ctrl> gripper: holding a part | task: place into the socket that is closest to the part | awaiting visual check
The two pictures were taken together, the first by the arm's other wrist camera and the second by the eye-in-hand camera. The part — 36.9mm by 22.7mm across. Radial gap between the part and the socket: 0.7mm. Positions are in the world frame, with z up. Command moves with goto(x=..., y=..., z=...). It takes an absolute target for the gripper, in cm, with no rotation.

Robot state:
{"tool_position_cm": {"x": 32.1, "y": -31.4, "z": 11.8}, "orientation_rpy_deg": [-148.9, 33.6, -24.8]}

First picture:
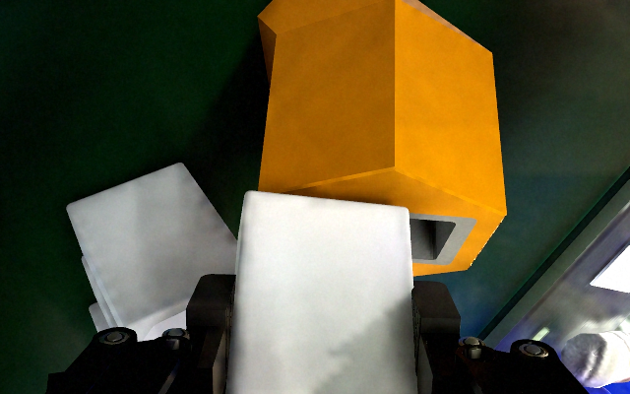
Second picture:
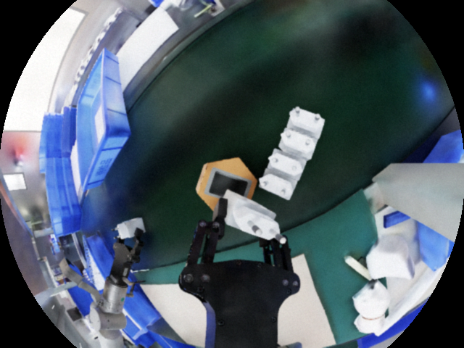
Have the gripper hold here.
goto(x=32.1, y=-31.4, z=11.8)

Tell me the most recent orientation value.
[-148.9, 33.6, -24.8]
